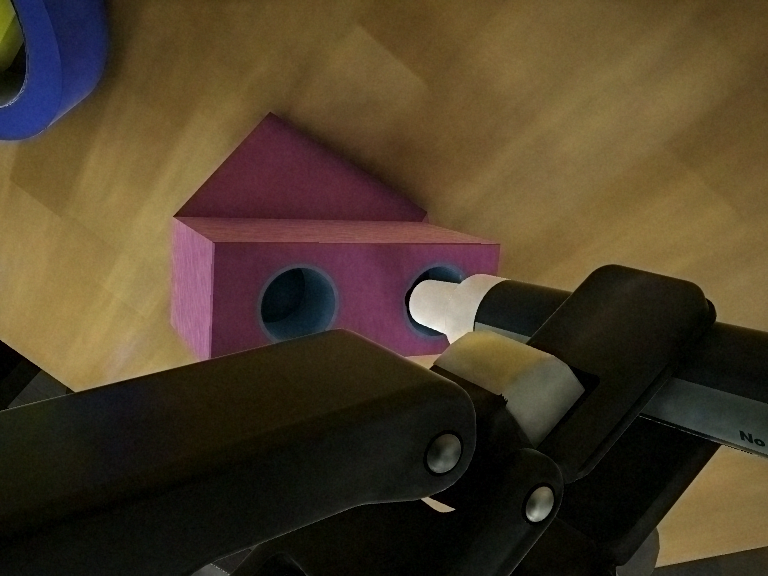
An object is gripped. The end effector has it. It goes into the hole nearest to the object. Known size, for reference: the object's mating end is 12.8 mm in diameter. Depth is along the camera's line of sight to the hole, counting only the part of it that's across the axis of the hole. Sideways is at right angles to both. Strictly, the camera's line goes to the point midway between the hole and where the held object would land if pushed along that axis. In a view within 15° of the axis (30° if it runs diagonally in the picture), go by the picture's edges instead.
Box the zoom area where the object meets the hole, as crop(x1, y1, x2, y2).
crop(270, 70, 630, 430)
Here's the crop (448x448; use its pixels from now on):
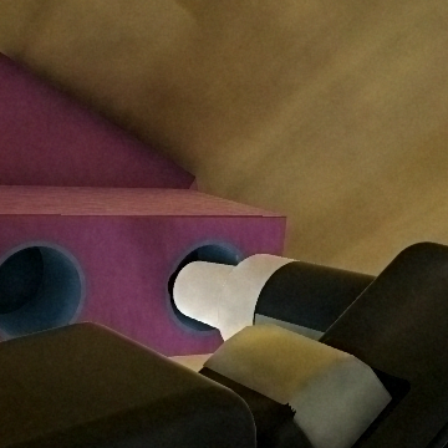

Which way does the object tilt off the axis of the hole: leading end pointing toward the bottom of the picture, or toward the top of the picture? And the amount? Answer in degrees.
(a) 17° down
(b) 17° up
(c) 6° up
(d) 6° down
d

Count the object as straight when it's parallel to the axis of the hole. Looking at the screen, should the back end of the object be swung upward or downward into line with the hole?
downward

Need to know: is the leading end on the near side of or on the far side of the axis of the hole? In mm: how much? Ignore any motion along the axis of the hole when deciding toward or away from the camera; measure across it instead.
12 mm to the near side

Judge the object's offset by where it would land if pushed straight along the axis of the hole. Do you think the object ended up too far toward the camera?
Yes

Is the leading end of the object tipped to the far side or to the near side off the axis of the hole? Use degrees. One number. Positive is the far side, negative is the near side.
-8

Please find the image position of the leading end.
[174, 283]

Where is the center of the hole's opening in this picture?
[209, 288]

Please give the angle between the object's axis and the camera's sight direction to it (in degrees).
40

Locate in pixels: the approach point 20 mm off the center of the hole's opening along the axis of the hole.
[264, 312]

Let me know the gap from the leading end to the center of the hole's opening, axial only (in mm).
7

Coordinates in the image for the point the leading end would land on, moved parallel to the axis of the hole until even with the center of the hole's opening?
[158, 275]
